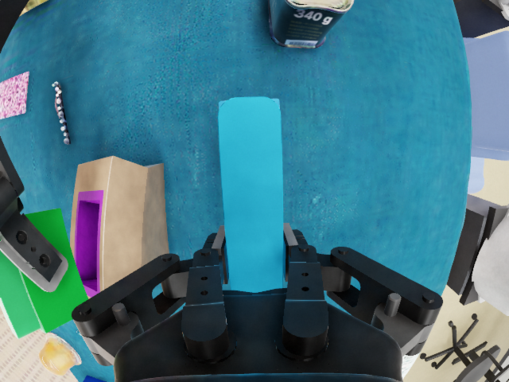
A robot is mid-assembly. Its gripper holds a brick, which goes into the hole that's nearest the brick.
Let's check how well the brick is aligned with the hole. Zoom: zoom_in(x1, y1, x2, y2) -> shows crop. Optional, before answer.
zoom_in(0, 120, 260, 380)
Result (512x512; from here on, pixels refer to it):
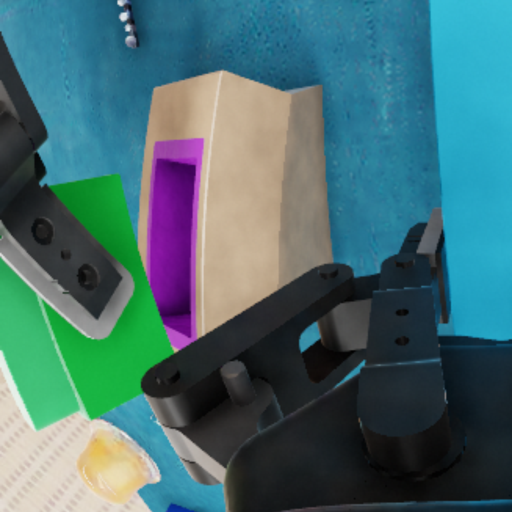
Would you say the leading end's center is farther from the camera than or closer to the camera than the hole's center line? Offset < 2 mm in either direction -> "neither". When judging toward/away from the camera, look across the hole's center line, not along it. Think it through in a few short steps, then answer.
Leading end at (128, 277), hole at (169, 243)
Gap along the axis ≈ 29.0 mm
Pushed straight in, it lands at (199, 276)
Its miss has a component of 28.8 px closer to the camera
Scale that way ≈ 1.25 px/mm
Offset = 28.8 / 1.25 = 23.0 mm
Final answer: closer
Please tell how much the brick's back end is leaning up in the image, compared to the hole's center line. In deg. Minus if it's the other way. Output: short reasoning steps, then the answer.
Leading end at (128, 277)
30 mm back along its center line: (49, 304)
If it were straight, that would be at (43, 275)
The difference has a component of 29.2 px down in the image
At about 3.54 px/mm, that's 29.2 / 3.54 = 8.2 mm
Its back end leans asin(8.2 / 30) = 16° that way, so its leading end points up in the image
Final answer: -16
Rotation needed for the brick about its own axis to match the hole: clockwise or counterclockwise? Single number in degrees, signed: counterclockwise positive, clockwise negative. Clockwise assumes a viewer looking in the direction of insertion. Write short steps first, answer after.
Across its leading end, its midline runs from (103, 181) to (161, 367)
Matched to the hole, that would run from (110, 180) to (153, 363)
So it's rolled about 12° counterclockwise
Final answer: -12
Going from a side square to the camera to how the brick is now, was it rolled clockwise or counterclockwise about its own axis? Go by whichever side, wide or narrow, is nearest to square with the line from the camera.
clockwise
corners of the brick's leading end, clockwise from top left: (89, 189), (119, 172), (183, 372), (143, 362)
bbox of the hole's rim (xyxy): [150, 157, 197, 339]
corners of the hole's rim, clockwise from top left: (156, 158), (197, 157), (191, 339), (150, 317)
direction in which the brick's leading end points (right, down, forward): [0.32, -0.10, 0.94]
